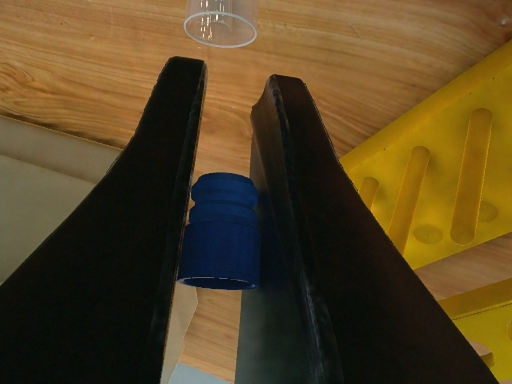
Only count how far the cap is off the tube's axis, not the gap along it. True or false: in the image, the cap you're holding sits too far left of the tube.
False
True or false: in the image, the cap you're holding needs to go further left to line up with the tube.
True
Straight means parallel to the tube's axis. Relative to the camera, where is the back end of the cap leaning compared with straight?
Toward the camera
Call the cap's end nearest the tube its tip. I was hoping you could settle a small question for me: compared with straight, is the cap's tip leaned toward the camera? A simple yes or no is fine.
No
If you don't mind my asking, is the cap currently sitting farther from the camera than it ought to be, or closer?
farther
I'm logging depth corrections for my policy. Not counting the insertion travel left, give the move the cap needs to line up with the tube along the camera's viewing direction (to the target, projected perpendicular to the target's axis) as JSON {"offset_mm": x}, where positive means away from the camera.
{"offset_mm": -3.9}
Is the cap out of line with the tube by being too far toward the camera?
No
